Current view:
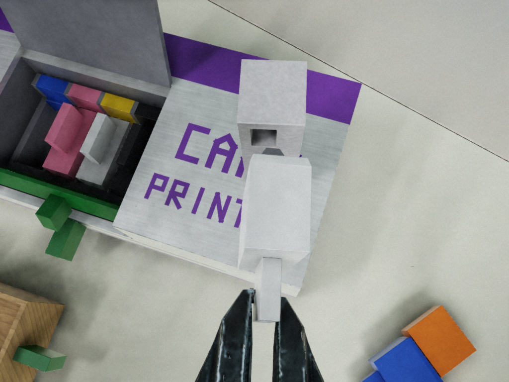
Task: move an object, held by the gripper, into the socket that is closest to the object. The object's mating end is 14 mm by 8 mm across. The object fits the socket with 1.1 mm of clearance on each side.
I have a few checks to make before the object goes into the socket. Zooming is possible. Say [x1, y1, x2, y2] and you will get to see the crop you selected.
[160, 60, 390, 290]
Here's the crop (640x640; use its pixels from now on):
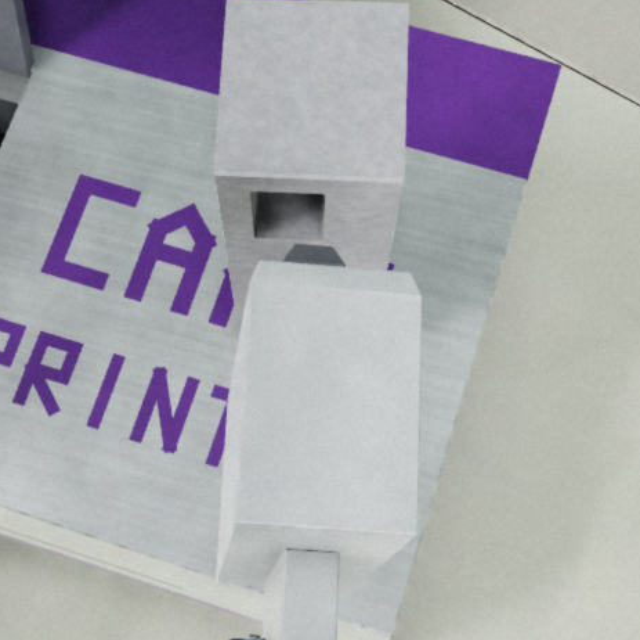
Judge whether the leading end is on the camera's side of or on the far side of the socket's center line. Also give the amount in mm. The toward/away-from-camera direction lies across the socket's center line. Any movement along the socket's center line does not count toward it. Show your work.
Leading end at (308, 260), socket at (288, 217)
Gap along the axis ≈ 9.9 mm
Pushed straight in, it lands at (312, 191)
Its miss has a component of 26.9 px towards the camera
Scale that way ≈ 3.03 px/mm
Offset = 26.9 / 3.03 = 8.9 mm
Answer: Camera's side, 8.9 mm
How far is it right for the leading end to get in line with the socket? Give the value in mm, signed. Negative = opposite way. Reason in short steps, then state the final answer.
Leading end at (308, 260), socket at (288, 217)
Gap along the axis ≈ 9.9 mm
Pushed straight in, it lands at (312, 191)
Its miss has a component of 22.8 px right
Scale that way ≈ 7.29 px/mm
Offset = 22.8 / 7.29 = 3.1 mm
Answer: -3.1
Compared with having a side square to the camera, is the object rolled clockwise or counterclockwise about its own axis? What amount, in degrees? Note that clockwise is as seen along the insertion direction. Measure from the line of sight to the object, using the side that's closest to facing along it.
Clockwise, 6 degrees
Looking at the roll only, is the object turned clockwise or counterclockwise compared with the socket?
Clockwise
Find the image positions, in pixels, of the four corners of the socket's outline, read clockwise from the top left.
(249, 191), (325, 194), (323, 240), (254, 237)
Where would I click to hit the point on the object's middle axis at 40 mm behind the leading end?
(294, 566)
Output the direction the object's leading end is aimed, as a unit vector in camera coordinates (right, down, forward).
[0.06, -0.95, 0.31]
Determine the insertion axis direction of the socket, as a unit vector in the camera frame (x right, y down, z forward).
[0.06, -0.96, 0.29]
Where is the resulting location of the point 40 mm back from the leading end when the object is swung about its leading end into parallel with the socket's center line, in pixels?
(293, 567)
